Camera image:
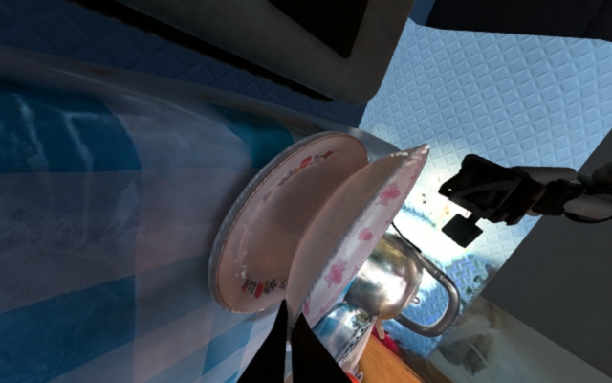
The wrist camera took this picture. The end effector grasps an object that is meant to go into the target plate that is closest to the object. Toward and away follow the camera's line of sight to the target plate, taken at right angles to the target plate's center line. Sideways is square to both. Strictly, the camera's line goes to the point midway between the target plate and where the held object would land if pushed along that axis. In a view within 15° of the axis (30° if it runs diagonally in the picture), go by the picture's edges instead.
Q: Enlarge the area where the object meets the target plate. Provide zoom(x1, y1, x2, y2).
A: zoom(100, 0, 460, 360)
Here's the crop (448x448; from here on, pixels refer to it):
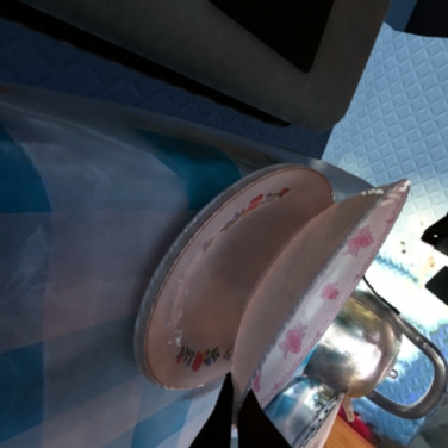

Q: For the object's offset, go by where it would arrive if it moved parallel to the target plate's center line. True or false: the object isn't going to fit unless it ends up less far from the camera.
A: True

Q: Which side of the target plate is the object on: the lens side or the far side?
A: the far side

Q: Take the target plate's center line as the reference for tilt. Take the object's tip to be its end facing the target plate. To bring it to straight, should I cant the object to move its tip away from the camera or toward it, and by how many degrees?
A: Tip away from the camera, 7°
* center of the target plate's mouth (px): (260, 289)
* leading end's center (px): (289, 276)
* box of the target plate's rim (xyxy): [153, 180, 327, 384]
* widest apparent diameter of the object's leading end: 145 px
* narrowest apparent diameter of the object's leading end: 41 px
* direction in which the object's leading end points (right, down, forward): [-0.74, -0.51, 0.44]
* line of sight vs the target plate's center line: 64°
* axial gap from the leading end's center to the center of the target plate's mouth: 1.0 cm
